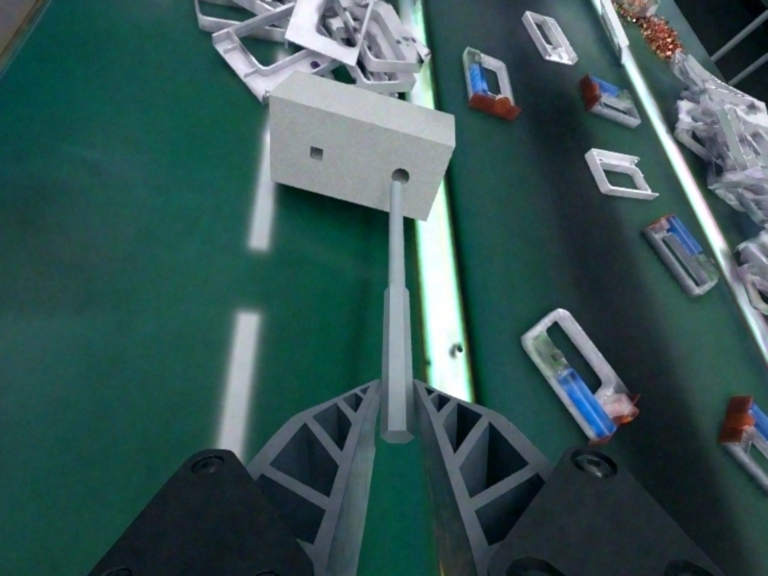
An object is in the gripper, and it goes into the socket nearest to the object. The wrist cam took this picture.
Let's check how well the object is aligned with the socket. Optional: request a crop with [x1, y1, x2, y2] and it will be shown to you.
[370, 100, 500, 230]
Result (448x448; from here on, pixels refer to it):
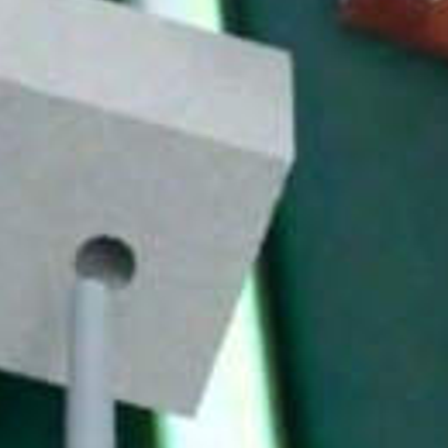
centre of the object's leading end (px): [89, 297]
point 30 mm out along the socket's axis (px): [89, 346]
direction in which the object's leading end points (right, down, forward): [0.02, -0.70, 0.72]
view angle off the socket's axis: 28°
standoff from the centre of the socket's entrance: 29.4 mm
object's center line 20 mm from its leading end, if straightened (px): [76, 359]
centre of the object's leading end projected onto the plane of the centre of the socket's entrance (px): [105, 219]
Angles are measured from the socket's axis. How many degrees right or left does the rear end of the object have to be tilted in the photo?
6° left.
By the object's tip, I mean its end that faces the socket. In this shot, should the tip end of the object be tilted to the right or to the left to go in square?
It should be tilted to the right.
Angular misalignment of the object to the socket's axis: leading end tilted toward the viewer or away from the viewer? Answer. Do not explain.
away
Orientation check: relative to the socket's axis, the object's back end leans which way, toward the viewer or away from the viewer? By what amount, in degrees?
2° toward
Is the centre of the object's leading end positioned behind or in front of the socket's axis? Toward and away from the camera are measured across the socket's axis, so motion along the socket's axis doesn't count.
in front
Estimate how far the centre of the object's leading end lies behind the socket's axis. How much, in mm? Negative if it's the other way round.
-9.0
